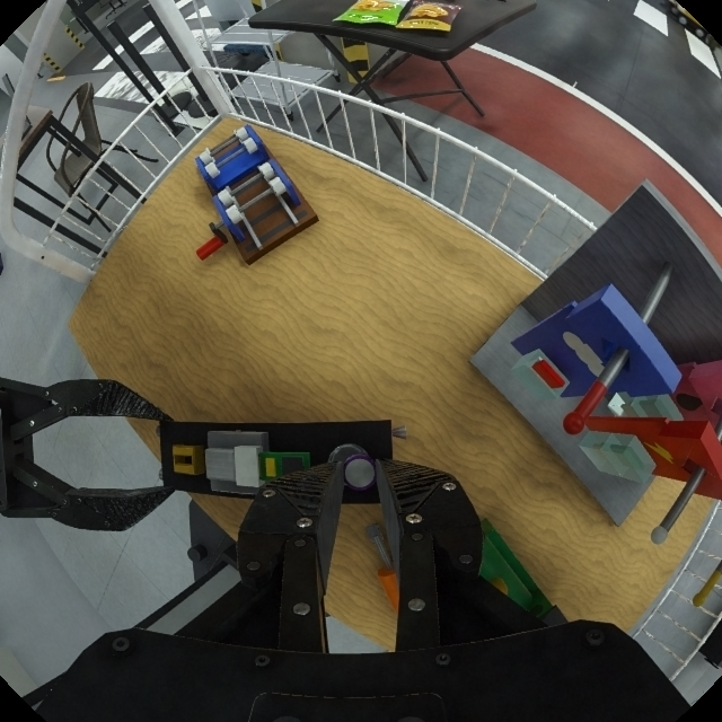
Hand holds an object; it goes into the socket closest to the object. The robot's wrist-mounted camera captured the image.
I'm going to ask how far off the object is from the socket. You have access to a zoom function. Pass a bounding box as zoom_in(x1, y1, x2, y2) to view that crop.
zoom_in(310, 400, 430, 520)
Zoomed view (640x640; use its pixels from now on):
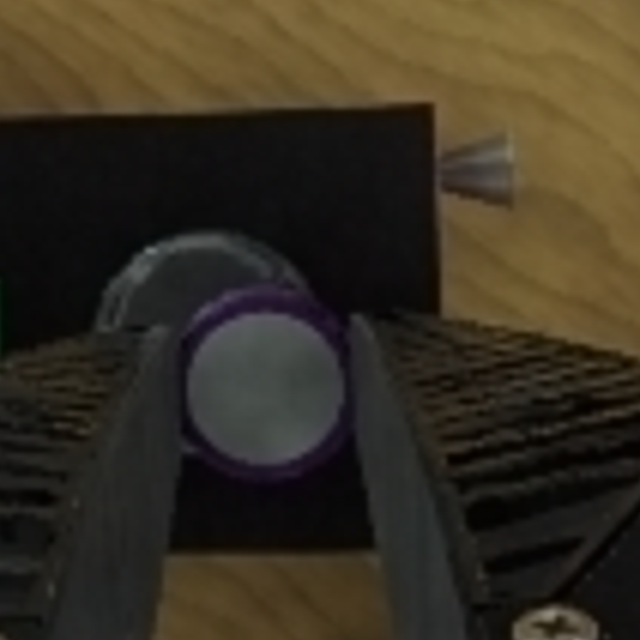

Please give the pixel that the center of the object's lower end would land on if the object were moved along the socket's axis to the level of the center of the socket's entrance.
(269, 368)

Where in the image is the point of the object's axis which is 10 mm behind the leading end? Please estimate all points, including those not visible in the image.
(264, 388)

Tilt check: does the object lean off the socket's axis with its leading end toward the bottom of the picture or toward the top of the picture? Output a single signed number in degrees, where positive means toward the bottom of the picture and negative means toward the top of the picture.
3

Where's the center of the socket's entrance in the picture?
(203, 348)

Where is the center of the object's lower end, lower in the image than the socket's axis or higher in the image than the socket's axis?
Lower

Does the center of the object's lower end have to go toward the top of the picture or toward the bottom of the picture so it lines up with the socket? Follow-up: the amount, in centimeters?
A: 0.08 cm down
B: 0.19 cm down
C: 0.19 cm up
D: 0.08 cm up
C

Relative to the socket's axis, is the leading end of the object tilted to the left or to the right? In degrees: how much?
Left, 6 deg

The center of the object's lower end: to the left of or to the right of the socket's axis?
Right

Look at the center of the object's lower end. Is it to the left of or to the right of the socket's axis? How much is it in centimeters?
Right, 0.67 cm

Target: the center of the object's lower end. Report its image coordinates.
(265, 373)

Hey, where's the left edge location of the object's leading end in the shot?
(175, 372)

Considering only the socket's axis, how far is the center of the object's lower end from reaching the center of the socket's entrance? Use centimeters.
Hard to tell when looking along the axis: probably 0.00 to 0.80 cm. A look from the side would settle it.

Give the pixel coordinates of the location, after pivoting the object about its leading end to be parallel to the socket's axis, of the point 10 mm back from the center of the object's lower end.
(253, 393)
